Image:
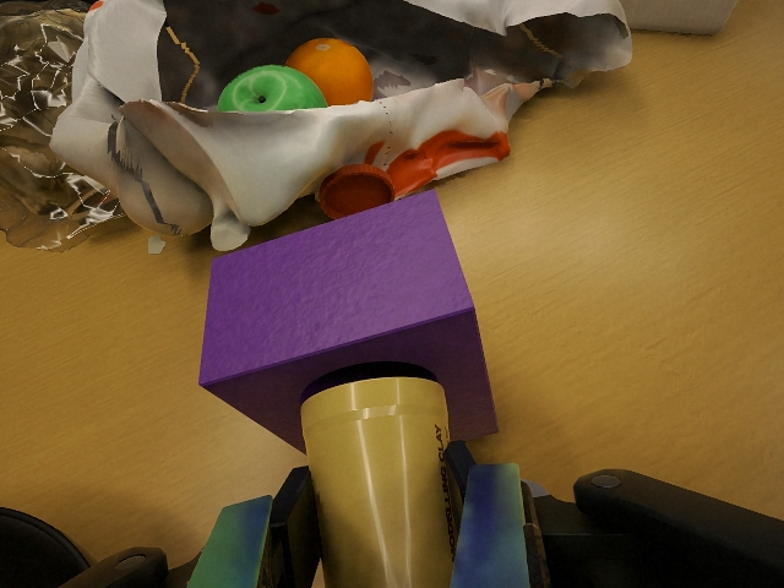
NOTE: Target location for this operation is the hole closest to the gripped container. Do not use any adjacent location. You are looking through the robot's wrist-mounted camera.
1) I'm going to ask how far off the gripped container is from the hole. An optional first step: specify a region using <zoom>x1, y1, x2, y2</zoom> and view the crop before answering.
<zoom>150, 148, 590, 588</zoom>
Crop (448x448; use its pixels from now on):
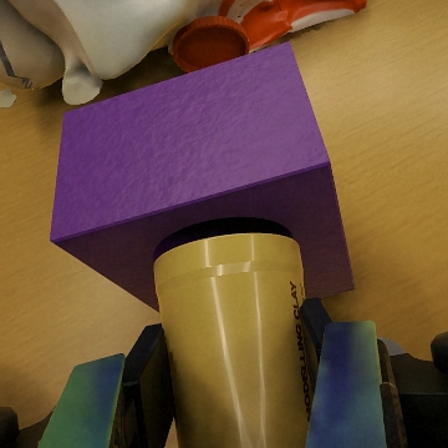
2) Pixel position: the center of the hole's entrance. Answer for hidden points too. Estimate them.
(225, 253)
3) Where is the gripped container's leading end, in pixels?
(227, 258)
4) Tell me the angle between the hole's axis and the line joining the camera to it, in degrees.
66°
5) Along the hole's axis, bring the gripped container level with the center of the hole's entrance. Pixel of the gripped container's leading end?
(224, 238)
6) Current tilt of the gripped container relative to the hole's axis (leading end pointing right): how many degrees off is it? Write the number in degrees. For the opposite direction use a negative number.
1
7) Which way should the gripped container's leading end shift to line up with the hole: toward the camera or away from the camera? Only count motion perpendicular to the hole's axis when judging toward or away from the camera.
Away
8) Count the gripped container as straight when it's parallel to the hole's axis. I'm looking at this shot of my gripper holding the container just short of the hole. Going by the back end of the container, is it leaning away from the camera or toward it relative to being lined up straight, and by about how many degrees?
Away from the camera, 8°
